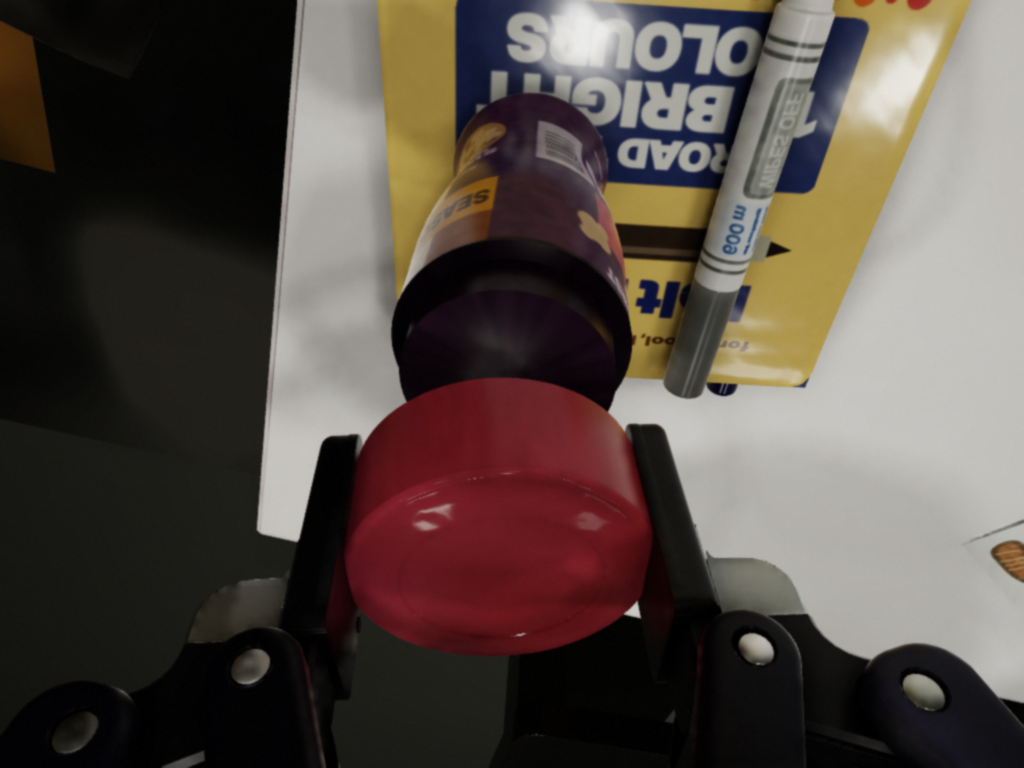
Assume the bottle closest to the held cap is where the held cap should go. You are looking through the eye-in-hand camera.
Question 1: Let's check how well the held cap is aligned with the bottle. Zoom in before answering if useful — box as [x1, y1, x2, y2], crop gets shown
[190, 170, 670, 650]
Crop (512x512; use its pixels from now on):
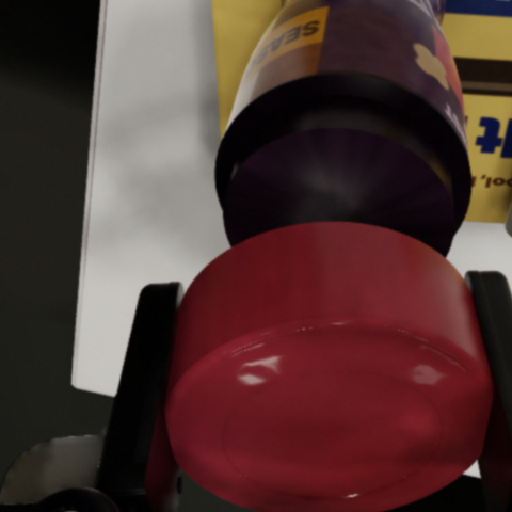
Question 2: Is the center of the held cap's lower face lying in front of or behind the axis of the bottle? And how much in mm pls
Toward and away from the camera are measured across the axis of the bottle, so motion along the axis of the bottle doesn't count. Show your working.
Leading end at (327, 333), bottle at (338, 227)
Gap along the axis ≈ 19.4 mm
Pushed straight on, it lands at (335, 257)
Its miss has a component of 29.9 px away from the viewer
Scale that way ≈ 4.13 px/mm
Offset = 29.9 / 4.13 = 7.2 mm
So: 7.2 mm behind
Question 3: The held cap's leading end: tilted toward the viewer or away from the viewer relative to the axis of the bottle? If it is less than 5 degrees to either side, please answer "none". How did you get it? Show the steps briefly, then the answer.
If it were straight, the held cap would be seen about 47° from end-on
It's seen about 48° from end-on
Its back end leans 48 - 47 = 1° away from the viewer, so its leading end points toward the viewer
So: none
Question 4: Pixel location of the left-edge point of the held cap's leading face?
(176, 330)
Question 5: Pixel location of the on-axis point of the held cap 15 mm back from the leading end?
(331, 407)
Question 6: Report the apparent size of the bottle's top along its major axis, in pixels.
232
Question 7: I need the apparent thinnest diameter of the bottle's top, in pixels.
181
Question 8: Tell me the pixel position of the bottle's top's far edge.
(329, 309)
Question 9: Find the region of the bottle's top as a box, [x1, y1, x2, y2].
[223, 127, 454, 308]
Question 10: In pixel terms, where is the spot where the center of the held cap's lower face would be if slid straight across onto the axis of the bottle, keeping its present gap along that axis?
(329, 302)
